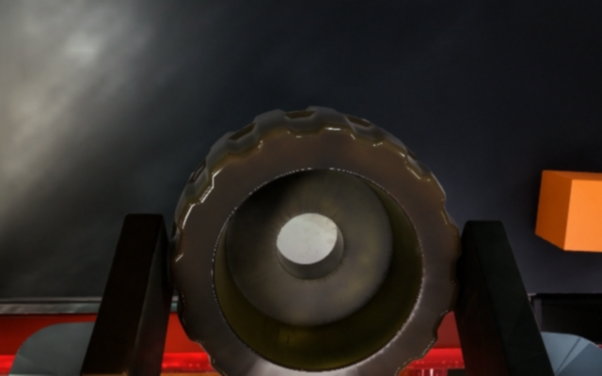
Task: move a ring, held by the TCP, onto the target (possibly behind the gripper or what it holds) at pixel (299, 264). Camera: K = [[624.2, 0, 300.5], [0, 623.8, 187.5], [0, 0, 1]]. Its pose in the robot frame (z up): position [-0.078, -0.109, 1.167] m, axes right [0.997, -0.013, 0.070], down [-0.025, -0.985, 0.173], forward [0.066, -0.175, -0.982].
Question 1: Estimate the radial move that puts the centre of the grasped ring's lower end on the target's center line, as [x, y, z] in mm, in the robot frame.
[-1.0, -10.3, 0.0]

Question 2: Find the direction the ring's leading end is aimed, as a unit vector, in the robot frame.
[-0.01, 0.00, -1.00]

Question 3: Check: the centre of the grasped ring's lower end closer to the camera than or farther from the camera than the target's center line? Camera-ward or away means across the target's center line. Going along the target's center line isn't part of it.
closer

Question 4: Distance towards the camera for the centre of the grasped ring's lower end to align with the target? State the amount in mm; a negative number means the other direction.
-10

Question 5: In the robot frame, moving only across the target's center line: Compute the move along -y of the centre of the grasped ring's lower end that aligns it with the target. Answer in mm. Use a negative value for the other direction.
10
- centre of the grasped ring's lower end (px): x=305, y=232
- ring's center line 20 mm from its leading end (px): x=313, y=256
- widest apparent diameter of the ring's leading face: 252 px
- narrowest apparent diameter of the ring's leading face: 243 px
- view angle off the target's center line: 17°
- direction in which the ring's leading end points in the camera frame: [-0.07, -0.17, 0.98]
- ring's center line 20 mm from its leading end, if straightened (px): x=312, y=255
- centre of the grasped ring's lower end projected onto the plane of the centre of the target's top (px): x=303, y=225
